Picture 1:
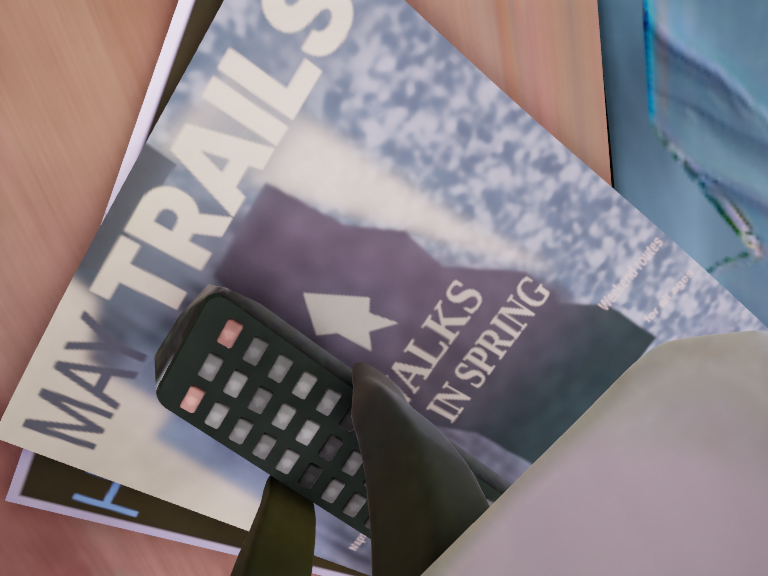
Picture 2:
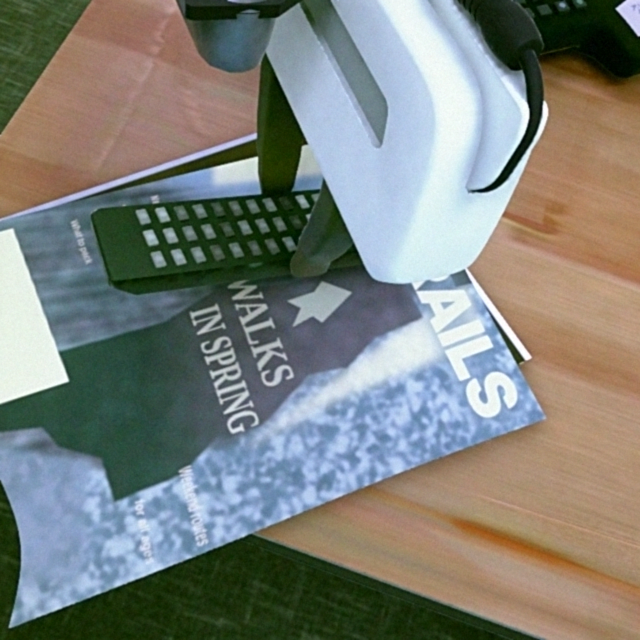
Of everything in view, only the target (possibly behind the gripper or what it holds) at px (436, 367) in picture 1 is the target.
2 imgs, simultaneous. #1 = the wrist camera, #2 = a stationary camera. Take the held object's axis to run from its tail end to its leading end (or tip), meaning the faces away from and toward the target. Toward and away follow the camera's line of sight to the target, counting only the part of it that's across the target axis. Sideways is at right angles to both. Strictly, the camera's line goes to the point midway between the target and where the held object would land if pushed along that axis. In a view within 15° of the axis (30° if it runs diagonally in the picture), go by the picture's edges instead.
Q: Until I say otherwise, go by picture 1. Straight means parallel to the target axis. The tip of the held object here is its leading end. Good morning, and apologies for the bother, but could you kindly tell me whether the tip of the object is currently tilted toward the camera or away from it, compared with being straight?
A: Away

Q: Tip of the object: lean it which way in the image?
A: Left

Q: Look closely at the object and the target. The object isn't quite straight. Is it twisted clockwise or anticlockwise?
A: clockwise

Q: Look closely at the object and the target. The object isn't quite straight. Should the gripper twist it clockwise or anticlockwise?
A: anticlockwise

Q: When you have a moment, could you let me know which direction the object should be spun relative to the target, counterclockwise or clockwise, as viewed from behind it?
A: Counterclockwise

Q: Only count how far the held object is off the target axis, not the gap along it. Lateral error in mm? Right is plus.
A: -36.2 mm

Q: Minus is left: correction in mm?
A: 36.2 mm
